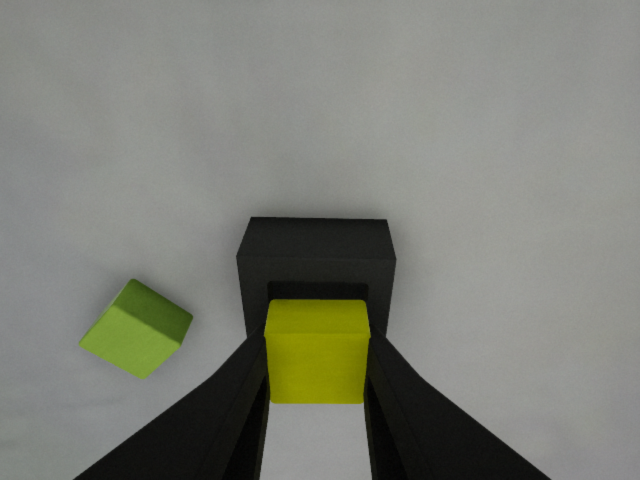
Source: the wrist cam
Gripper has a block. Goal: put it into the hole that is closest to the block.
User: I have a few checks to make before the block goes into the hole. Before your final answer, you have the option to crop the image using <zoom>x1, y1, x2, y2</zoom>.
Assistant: <zoom>240, 220, 450, 430</zoom>
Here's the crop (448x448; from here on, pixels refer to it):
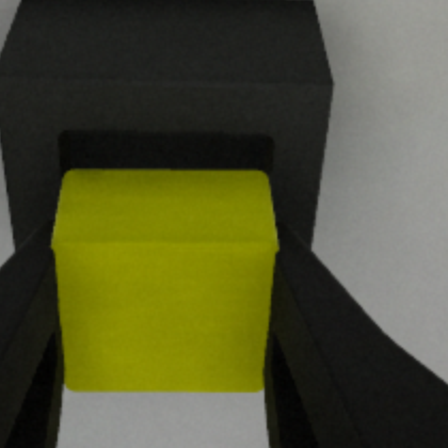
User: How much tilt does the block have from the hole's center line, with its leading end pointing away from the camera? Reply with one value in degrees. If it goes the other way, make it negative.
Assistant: 1
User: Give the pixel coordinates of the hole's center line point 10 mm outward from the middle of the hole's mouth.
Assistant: (162, 264)
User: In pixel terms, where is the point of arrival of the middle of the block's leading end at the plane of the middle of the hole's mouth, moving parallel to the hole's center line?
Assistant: (166, 224)
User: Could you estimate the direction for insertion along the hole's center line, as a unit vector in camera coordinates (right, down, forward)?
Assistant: [0.03, -0.53, 0.85]
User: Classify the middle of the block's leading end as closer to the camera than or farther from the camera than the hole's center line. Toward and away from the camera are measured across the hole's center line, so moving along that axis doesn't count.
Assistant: farther
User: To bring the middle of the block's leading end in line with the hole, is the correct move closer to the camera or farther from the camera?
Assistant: closer
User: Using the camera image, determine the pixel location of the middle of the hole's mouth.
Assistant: (165, 213)
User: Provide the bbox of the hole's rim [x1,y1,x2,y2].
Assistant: [56, 129, 275, 286]
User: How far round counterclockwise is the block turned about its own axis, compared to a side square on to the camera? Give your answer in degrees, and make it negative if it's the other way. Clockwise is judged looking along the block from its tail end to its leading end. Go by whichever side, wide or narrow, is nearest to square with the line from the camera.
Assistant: 1
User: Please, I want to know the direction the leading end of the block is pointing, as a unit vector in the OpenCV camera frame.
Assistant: [0.00, -0.51, 0.86]
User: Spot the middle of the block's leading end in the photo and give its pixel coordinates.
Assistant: (165, 242)
